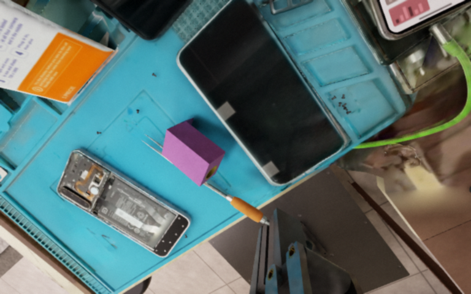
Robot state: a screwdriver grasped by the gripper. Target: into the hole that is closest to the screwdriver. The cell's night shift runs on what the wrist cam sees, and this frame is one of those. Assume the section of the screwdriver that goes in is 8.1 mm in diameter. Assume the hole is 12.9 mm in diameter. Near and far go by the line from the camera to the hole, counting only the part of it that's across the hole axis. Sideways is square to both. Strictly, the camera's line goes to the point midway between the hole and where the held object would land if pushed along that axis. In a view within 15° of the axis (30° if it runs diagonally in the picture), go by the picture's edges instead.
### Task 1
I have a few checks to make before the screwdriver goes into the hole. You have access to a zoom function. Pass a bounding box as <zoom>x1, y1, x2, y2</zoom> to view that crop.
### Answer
<zoom>170, 130, 270, 230</zoom>
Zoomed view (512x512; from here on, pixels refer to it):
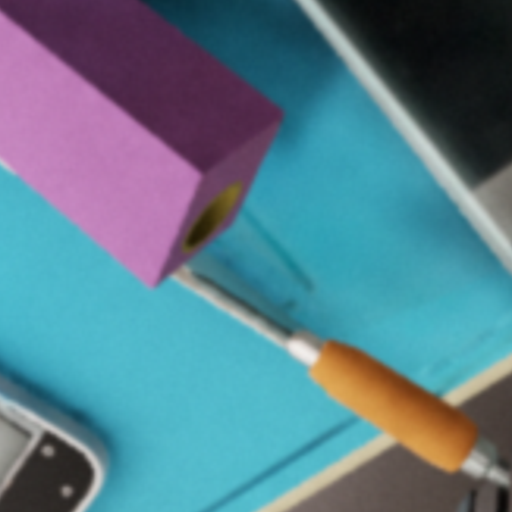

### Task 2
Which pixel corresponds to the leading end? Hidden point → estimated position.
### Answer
[189, 273]

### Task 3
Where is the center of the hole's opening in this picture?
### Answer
[212, 217]

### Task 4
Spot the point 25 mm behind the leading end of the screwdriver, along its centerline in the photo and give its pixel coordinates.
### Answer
[317, 354]

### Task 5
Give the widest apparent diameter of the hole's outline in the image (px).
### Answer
77 px

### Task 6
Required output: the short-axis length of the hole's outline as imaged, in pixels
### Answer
19 px

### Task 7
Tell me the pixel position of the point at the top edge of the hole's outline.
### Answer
[237, 187]

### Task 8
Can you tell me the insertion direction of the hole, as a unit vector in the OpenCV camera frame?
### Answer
[-0.78, -0.59, 0.23]

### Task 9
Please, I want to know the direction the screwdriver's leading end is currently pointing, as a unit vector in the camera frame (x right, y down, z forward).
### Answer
[-0.85, -0.52, 0.07]

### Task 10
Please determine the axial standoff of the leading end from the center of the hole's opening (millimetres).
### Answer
3 mm

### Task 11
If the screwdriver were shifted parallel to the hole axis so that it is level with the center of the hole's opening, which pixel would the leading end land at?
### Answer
[175, 261]

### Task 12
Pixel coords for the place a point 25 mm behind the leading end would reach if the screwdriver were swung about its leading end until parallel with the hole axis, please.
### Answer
[305, 371]

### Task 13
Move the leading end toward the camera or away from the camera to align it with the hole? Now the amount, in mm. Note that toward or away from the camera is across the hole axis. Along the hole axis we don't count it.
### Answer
0 mm

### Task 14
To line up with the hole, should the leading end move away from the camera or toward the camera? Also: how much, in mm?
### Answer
0 mm

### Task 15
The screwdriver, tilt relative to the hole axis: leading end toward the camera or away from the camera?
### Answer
toward

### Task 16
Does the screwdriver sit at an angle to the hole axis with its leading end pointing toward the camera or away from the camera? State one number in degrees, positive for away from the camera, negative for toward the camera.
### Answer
-8

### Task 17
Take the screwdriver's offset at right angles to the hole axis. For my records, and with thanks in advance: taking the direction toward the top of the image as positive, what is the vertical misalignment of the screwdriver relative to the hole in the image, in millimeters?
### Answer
-10 mm

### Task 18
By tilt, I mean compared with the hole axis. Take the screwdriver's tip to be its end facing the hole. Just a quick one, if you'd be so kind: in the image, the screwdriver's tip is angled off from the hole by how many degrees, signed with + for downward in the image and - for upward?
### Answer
+7°
